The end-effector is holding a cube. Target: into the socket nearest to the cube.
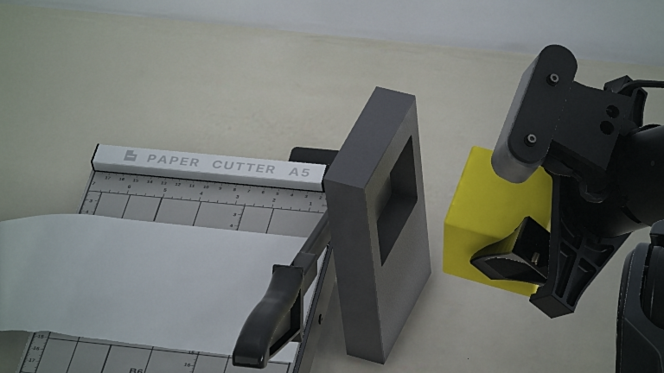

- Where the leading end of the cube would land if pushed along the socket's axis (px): (396, 193)
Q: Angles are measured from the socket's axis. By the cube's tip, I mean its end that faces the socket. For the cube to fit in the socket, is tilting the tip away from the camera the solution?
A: Yes
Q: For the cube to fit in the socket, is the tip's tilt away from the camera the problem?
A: No
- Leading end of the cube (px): (456, 208)
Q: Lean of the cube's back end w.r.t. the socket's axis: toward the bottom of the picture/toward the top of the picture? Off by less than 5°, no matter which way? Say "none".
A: none
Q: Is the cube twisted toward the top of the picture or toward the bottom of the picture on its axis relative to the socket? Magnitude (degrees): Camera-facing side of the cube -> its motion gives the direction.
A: 8° down
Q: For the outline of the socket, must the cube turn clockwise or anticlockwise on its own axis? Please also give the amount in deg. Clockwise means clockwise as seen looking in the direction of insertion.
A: 8° clockwise
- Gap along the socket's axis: 40.9 mm
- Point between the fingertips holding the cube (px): (498, 221)
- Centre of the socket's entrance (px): (396, 200)
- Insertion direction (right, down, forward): [-0.91, -0.23, 0.33]
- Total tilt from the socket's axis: 8°
